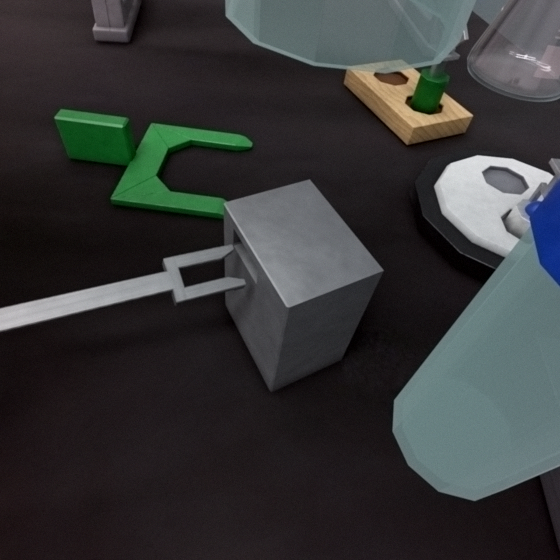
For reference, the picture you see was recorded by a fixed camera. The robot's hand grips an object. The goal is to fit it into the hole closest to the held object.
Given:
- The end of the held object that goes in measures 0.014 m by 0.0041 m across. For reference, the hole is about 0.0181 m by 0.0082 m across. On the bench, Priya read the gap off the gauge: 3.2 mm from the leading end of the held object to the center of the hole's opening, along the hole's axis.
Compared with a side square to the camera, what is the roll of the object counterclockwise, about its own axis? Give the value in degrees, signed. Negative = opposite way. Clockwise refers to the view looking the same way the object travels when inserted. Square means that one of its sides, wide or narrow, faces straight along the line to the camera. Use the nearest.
16
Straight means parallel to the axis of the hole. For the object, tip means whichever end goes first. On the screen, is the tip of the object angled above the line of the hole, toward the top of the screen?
No
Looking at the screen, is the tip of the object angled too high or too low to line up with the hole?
Too low
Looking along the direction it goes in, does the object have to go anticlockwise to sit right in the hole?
Yes
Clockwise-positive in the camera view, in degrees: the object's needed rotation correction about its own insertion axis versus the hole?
-22°
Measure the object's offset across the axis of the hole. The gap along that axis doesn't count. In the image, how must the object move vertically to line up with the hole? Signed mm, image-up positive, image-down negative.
+2.4 mm
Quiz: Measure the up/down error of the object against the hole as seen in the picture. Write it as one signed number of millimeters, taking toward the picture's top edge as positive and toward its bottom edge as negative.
-2.4 mm
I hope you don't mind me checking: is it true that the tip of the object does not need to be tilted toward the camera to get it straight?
No
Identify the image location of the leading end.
[238, 266]
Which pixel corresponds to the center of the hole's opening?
[244, 255]
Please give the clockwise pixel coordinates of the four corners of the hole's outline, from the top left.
[233, 227], [257, 268], [256, 284], [233, 244]
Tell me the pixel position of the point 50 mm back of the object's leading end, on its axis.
[64, 306]
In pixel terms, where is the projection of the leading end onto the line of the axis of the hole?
[235, 258]
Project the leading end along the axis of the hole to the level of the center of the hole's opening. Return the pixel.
[247, 263]
